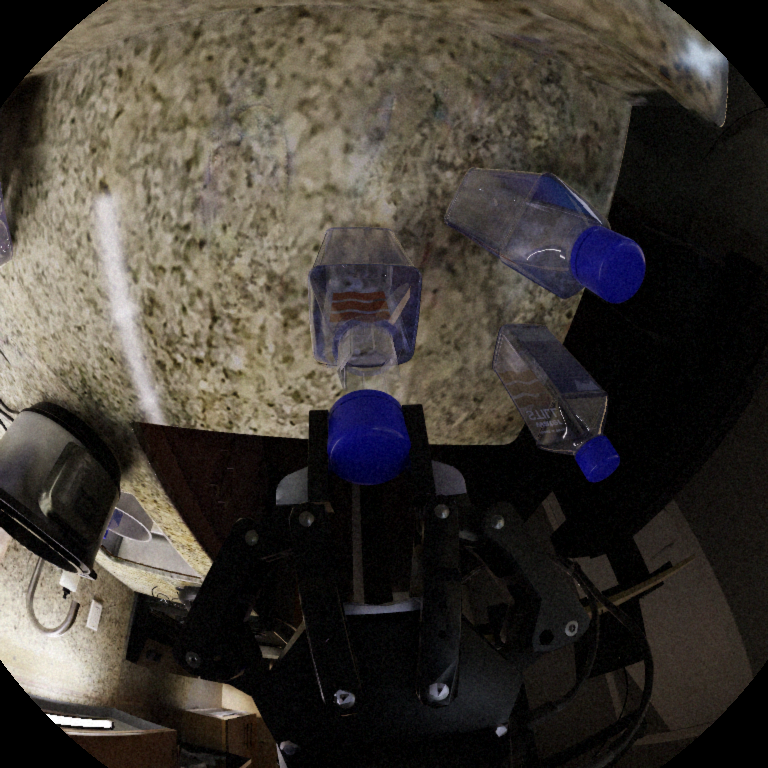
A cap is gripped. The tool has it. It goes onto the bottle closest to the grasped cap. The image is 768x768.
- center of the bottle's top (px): x=369, y=374
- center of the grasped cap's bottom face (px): x=366, y=421
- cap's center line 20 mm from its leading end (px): x=369, y=456
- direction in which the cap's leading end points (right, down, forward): [-0.10, -0.53, 0.84]
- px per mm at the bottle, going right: 2.5
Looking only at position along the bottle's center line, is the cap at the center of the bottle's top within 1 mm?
no
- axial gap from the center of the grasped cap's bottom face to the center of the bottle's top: 10.4 mm
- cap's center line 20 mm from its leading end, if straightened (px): x=369, y=459
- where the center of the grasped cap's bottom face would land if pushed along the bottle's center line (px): x=365, y=405
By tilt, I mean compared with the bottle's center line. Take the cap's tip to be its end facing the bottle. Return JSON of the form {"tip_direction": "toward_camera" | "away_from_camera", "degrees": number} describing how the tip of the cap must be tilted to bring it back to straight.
{"tip_direction": "toward_camera", "degrees": 5}
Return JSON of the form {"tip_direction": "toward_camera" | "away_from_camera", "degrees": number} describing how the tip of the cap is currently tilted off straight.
{"tip_direction": "away_from_camera", "degrees": 5}
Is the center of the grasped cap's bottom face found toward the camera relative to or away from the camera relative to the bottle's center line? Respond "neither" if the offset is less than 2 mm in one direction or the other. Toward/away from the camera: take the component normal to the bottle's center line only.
away
